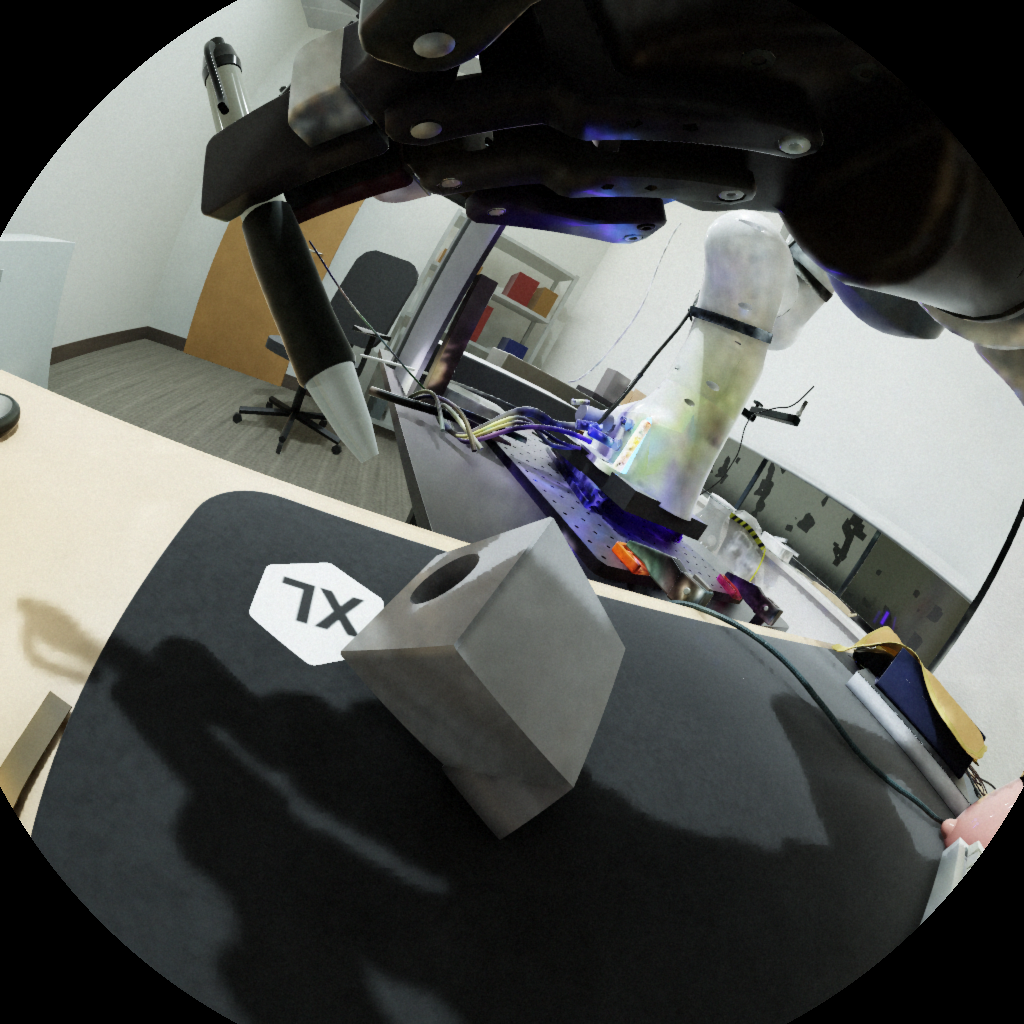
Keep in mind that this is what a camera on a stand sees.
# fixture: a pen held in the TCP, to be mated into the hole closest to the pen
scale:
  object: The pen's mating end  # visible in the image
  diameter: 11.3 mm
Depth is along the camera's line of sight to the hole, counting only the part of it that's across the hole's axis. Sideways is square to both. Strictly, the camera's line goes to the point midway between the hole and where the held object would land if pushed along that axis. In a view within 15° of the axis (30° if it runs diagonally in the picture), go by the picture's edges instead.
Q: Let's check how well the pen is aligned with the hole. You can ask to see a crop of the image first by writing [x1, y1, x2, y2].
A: [210, 310, 620, 720]
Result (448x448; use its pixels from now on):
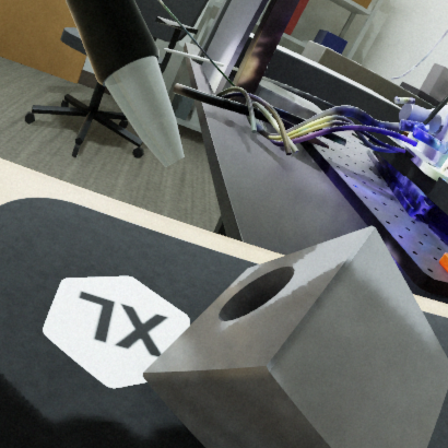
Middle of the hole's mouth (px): (255, 292)
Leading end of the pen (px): (174, 162)
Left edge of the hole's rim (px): (218, 318)
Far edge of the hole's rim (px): (249, 283)
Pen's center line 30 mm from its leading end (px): (102, 6)
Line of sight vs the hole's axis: 73.8°
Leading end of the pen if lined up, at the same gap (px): (173, 165)
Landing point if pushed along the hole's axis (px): (262, 298)
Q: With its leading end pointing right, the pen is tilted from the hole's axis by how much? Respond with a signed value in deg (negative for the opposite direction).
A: -4.3
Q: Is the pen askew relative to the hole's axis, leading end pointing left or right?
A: Left
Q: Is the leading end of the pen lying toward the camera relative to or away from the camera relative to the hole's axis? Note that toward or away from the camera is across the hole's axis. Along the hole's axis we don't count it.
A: Toward
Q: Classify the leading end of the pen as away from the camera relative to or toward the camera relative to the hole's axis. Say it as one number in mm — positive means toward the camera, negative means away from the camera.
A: 5.3
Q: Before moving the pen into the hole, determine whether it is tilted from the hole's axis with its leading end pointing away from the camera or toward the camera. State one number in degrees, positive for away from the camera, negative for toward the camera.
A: 3.1
